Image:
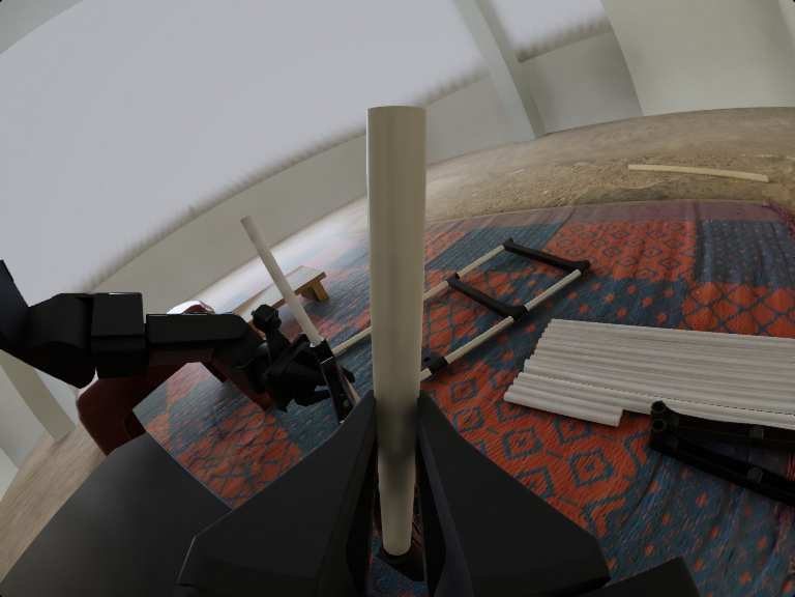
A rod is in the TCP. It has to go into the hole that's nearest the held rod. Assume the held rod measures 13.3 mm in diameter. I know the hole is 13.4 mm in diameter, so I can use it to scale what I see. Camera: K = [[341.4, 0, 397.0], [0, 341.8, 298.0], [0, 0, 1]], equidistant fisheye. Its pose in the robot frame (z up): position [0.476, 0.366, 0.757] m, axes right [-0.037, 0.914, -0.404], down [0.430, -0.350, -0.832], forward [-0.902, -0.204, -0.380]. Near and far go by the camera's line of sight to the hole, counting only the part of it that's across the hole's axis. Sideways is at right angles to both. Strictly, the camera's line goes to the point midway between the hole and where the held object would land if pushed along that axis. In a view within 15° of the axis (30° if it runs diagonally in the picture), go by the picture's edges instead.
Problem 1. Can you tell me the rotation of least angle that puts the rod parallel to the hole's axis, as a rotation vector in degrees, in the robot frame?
[24, 2, 0]
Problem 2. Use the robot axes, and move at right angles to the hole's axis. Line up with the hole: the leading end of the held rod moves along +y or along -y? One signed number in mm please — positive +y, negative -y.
-3
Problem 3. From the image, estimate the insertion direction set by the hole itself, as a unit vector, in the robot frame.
[0.00, 0.00, -1.00]
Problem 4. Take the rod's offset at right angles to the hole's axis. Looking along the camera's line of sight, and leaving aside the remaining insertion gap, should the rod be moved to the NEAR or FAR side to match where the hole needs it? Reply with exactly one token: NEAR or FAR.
FAR
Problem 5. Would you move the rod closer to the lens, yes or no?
No
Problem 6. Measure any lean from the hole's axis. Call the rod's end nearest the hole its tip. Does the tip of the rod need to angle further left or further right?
Further right
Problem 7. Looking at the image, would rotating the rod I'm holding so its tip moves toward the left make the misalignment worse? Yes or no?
Yes
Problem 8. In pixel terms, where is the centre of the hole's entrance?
(396, 548)
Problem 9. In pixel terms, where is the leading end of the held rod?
(396, 543)
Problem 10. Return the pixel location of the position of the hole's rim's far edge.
(388, 541)
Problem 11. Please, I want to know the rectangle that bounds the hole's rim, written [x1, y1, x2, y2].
[384, 537, 408, 559]
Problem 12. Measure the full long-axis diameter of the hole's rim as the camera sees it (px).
25
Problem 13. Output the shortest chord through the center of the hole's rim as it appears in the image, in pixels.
21
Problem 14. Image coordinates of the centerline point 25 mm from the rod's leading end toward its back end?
(396, 521)
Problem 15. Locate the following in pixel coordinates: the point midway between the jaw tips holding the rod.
(396, 404)
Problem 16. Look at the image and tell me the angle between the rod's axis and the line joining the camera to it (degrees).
25
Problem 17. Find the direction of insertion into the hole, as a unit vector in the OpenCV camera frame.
[0.40, 0.83, 0.38]
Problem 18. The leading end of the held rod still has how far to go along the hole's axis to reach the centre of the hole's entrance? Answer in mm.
6 mm
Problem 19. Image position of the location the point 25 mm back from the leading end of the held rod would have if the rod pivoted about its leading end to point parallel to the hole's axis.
(374, 523)
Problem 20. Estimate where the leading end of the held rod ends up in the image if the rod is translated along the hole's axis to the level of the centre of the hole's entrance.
(402, 548)
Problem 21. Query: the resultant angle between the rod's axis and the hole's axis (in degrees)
24
